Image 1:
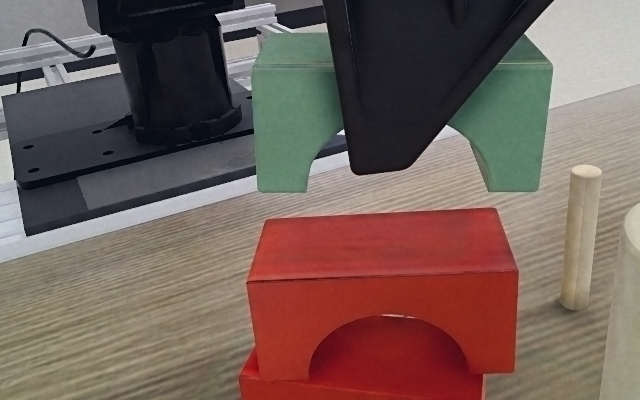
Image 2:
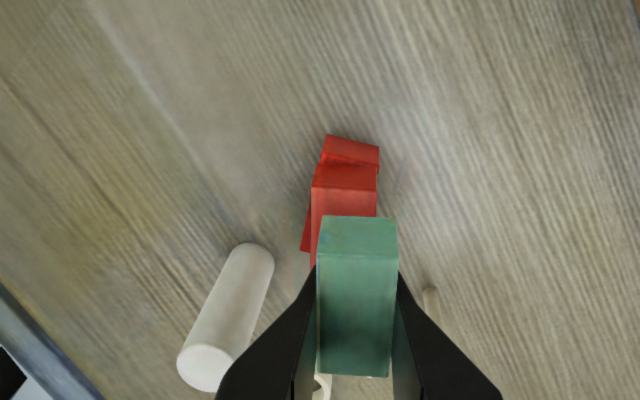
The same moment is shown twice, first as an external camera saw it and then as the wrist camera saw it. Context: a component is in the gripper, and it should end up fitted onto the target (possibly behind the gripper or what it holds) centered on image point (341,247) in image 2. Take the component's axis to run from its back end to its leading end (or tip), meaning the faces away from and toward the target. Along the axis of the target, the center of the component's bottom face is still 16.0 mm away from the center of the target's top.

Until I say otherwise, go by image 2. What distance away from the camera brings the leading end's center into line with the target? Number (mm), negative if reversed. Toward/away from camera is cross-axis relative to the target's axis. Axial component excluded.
-4.0
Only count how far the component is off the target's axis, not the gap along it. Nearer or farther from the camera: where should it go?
nearer
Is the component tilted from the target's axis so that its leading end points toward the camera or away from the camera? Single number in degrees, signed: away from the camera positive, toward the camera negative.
-3
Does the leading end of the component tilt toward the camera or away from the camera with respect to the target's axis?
toward
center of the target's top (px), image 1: (378, 241)
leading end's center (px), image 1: (393, 166)
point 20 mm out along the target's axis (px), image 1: (374, 164)
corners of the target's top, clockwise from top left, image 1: (262, 217), (496, 205), (521, 270), (244, 282)
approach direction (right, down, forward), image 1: [0.09, 0.89, 0.45]
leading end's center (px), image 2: (356, 275)
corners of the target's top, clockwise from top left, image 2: (309, 186), (378, 189), (371, 302), (309, 299)
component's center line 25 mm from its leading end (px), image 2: (355, 315)
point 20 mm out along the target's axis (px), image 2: (339, 271)
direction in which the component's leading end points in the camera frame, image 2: [0.09, -0.47, 0.88]
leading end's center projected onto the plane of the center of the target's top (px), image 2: (357, 256)
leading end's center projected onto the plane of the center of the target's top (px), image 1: (396, 225)
